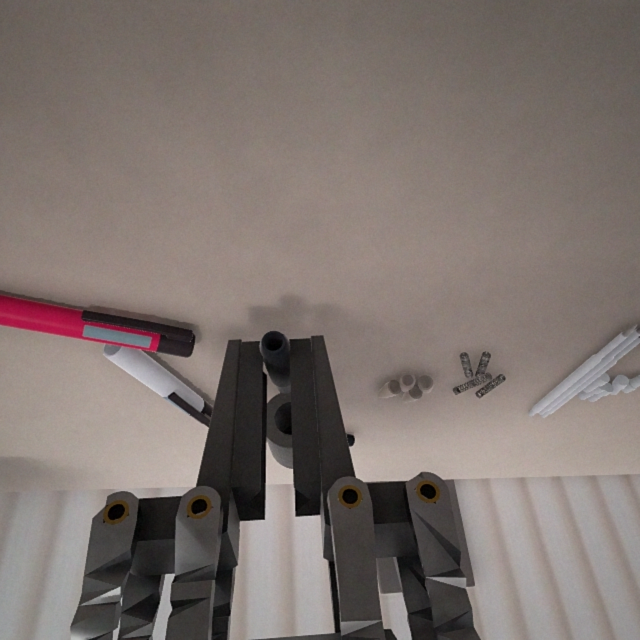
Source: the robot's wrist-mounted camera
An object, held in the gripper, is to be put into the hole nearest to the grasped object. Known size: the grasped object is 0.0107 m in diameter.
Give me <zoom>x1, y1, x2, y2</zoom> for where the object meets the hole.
<zoom>220, 300, 370, 450</zoom>
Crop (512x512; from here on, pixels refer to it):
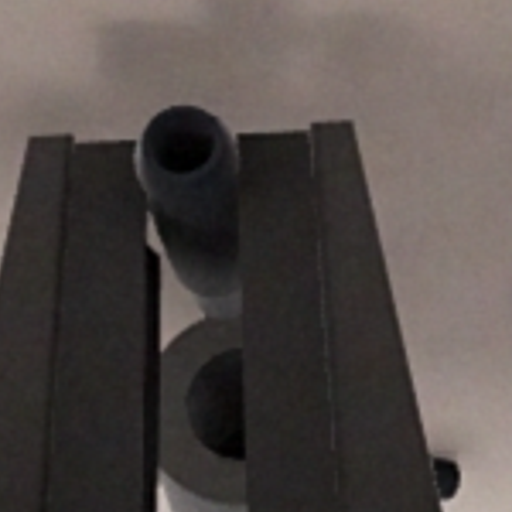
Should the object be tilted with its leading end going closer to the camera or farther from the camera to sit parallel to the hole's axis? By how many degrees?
Closer, 9°
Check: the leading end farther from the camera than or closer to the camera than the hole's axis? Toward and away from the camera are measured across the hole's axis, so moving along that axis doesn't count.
Farther
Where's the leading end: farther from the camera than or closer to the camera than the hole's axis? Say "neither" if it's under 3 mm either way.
Farther
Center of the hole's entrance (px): (244, 402)
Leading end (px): (223, 288)
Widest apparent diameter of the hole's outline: 119 px
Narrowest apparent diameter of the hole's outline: 111 px
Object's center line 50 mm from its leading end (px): (183, 145)
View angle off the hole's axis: 22°
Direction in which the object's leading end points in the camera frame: [0.01, 0.41, 0.91]
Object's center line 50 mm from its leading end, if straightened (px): (177, 71)
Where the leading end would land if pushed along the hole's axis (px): (238, 356)
